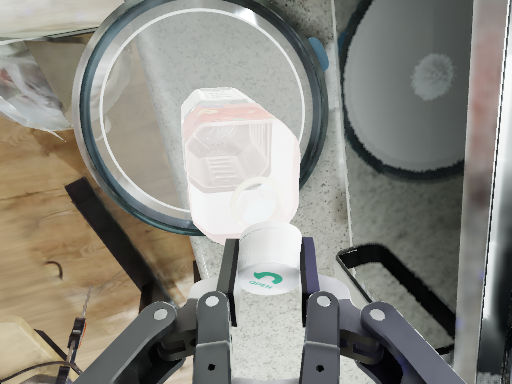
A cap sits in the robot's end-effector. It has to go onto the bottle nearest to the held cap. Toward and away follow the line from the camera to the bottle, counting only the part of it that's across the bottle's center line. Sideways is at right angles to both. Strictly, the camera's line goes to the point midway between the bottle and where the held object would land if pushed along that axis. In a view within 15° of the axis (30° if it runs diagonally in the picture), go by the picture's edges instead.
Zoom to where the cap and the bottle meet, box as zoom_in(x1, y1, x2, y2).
zoom_in(190, 140, 350, 300)
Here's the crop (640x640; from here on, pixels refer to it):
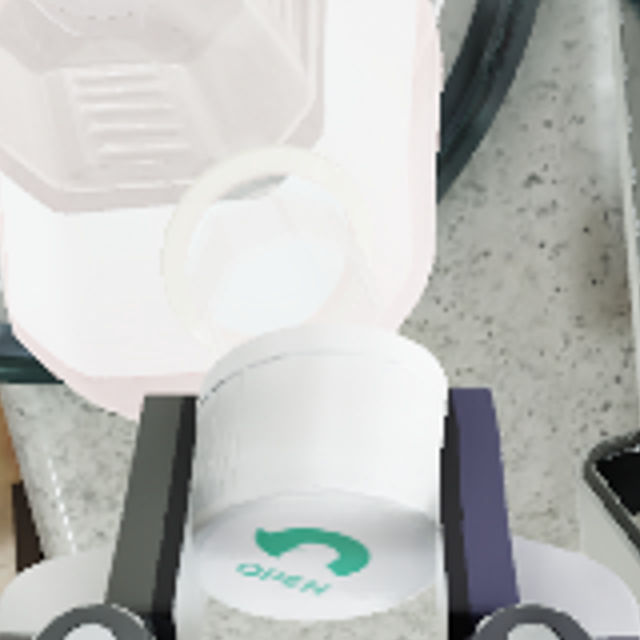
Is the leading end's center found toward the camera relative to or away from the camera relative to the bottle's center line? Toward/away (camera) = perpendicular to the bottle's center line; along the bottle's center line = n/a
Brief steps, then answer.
Leading end at [322, 397], bottle at [294, 317]
Gap along the axis ≈ 16.7 mm
Pushed straight on, it lands at [295, 338]
Its miss has a component of 18.6 px away from the camera
Scale that way ≈ 6.62 px/mm
Offset = 18.6 / 6.62 = 2.8 mm
Answer: away
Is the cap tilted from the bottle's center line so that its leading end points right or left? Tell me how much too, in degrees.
right, 21°
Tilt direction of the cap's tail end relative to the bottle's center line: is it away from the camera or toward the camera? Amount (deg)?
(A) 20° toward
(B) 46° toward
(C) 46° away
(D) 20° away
D
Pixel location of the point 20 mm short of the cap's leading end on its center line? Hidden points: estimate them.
[321, 540]
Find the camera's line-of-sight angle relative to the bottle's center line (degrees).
28°
